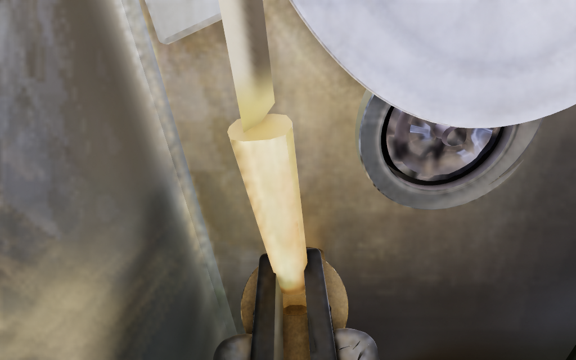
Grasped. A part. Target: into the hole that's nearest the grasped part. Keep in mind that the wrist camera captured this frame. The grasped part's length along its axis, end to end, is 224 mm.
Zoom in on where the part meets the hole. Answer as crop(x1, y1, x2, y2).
crop(200, 180, 350, 330)
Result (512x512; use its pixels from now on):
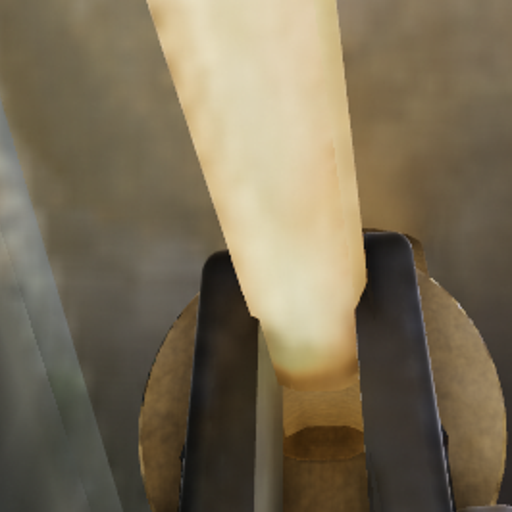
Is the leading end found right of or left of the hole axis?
right
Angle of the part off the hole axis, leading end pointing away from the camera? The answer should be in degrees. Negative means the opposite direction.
-1.1
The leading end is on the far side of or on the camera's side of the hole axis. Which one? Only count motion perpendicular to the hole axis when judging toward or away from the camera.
far side
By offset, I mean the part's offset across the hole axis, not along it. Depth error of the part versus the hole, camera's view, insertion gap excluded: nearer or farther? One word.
farther
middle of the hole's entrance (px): (319, 403)
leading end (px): (318, 347)
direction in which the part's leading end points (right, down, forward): [0.09, 0.73, 0.68]
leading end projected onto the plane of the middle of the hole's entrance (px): (322, 373)
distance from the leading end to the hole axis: 3.6 mm
